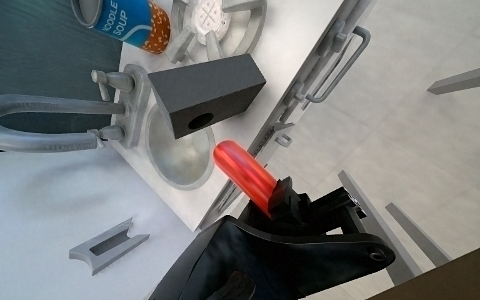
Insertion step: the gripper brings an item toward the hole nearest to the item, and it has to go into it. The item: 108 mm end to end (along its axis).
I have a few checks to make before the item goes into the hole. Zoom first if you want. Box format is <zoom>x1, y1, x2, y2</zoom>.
<zoom>110, 60, 300, 250</zoom>
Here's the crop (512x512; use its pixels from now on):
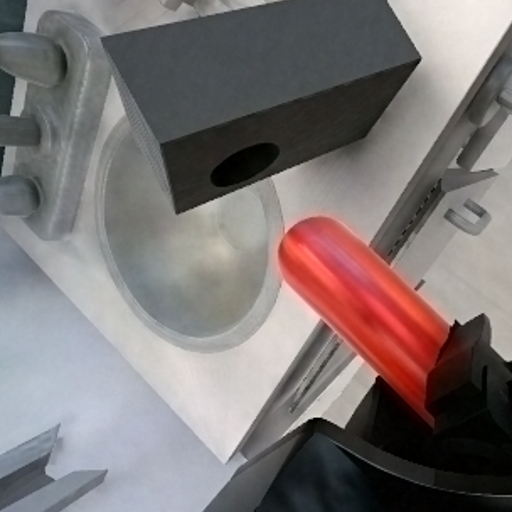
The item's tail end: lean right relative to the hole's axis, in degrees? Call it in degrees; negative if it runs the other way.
15
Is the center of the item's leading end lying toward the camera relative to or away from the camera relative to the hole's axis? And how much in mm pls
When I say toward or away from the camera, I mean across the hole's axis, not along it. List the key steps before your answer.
Leading end at (290, 229), hole at (245, 165)
Gap along the axis ≈ 29.3 mm
Pushed straight in, it lands at (244, 149)
Its miss has a component of 14.6 px toward the camera
Scale that way ≈ 1.14 px/mm
Offset = 14.6 / 1.14 = 12.8 mm
So: 12.8 mm toward
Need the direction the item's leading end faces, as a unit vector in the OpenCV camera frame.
[-0.71, -0.70, 0.03]
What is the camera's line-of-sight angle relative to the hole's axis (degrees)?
70
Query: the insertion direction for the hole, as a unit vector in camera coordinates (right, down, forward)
[-0.50, -0.86, 0.06]
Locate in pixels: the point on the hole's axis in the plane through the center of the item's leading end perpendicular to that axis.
(286, 238)
